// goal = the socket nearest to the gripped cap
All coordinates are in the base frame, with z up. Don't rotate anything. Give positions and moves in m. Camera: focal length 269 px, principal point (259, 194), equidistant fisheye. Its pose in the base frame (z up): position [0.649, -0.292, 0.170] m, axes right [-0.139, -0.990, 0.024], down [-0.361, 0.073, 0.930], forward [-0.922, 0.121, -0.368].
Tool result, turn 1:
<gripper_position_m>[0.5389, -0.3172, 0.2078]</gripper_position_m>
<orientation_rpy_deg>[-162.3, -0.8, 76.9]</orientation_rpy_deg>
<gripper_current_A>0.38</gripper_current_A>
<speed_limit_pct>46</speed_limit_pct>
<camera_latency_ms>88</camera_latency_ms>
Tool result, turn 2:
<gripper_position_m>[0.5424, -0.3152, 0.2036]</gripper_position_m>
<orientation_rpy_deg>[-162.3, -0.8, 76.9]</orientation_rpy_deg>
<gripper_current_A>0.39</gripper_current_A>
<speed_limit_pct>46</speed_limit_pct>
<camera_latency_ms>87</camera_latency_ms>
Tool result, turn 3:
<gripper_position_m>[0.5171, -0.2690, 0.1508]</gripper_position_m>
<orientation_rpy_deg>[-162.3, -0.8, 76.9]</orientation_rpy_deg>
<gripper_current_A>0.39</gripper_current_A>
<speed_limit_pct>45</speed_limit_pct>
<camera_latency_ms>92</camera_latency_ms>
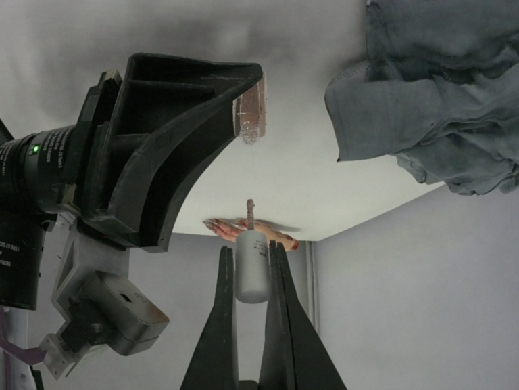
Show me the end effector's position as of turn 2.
[0.5424, -0.3152, 0.2036]
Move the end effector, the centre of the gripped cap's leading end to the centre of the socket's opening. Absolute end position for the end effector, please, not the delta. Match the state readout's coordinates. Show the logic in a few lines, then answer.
Now at [0.5171, -0.2690, 0.1508]
Move by [0.0018, -0.0003, -0.0352]
x: 0.5171 + 0.0018 = 0.5189
y: -0.2690 - 0.0003 = -0.2693
z: 0.1508 - 0.0352 = 0.1156
Final answer: [0.5189, -0.2693, 0.1156]
